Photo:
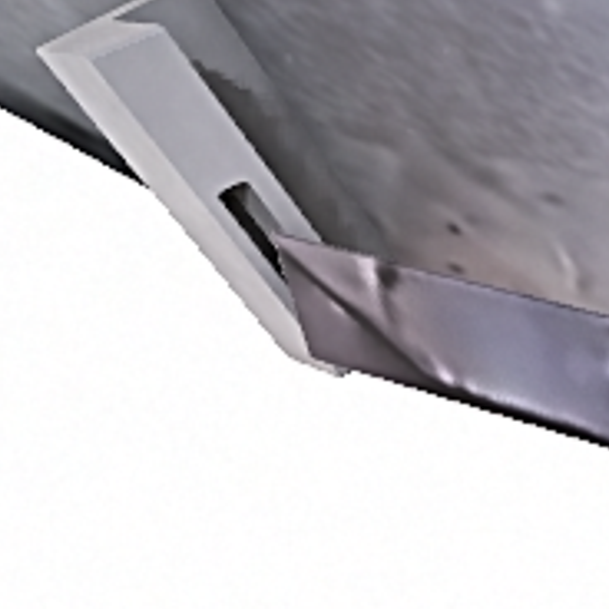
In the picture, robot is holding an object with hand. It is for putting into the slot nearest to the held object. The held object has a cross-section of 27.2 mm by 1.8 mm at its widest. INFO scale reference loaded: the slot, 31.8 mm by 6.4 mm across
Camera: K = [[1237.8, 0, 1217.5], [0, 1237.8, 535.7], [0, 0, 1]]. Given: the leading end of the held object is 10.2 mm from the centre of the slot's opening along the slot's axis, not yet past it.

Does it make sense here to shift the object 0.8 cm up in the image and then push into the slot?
Not yet. Swing the object's back end 9° toward the camera, pivoting on its leading end. Turn it 19° counterclockwise, as seen from its back end. Then make that move, and slide it straight in.
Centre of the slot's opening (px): [283, 254]
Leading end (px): [294, 296]
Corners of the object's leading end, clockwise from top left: [270, 235], [280, 234], [317, 354], [308, 356]
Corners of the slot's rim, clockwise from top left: [215, 194], [245, 179], [344, 309], [317, 325]
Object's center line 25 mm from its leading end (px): [371, 318]
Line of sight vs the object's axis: 31°
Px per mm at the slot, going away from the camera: 5.5
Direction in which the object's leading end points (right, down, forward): [-0.90, -0.24, 0.37]
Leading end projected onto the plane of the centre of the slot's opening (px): [273, 289]
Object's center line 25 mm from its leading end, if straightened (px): [350, 315]
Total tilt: 9°
